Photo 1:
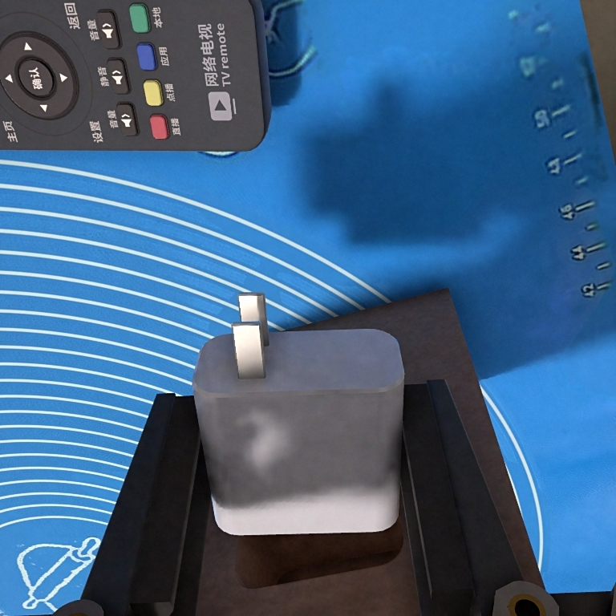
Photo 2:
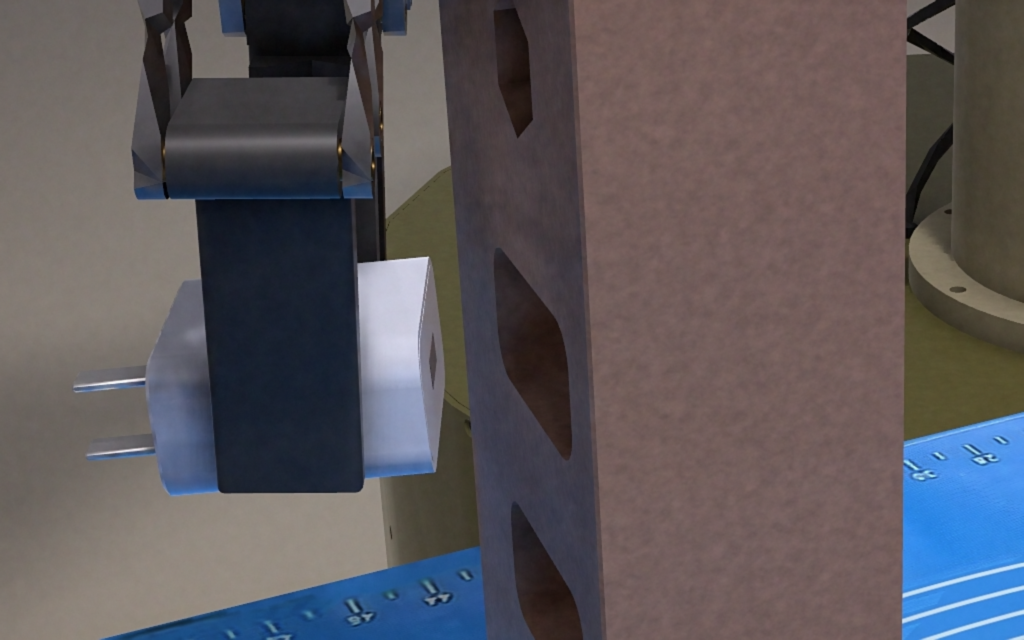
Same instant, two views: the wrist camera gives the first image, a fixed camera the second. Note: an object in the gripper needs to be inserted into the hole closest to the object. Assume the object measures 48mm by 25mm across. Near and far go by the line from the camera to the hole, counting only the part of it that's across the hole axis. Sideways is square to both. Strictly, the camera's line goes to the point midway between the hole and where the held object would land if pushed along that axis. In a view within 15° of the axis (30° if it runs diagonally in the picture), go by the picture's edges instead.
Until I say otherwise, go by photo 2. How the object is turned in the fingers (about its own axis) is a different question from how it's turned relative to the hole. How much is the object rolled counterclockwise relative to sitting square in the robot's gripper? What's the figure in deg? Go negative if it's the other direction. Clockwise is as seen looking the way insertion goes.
-1
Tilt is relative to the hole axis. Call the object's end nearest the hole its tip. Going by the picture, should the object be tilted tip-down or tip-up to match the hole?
tip-up
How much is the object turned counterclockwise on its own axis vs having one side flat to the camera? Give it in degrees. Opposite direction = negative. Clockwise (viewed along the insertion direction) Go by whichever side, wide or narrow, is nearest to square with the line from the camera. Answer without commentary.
-23
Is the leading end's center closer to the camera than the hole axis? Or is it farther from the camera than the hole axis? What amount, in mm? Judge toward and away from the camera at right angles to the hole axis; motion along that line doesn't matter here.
2.4 mm farther
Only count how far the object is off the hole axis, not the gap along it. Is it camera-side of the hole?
No.
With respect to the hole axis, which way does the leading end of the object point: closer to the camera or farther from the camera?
closer
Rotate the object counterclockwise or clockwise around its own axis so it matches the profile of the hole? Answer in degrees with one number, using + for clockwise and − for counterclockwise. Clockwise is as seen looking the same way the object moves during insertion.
+1
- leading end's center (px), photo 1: (306, 496)
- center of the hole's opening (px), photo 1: (317, 536)
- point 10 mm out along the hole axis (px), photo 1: (305, 514)
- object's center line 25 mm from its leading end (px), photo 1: (302, 425)
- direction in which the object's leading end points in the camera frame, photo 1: [0.05, 0.86, 0.52]
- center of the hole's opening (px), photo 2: (530, 349)
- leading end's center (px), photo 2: (433, 360)
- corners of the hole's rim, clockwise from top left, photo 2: (491, 235), (566, 331), (574, 474), (500, 365)
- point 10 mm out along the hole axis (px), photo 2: (475, 358)
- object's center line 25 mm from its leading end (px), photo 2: (290, 373)
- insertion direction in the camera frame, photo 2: [0.96, -0.15, 0.21]
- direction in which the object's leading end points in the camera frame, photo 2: [0.99, -0.09, -0.05]
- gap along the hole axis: 16.8 mm
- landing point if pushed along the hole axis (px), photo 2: (527, 345)
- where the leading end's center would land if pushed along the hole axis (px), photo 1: (325, 534)
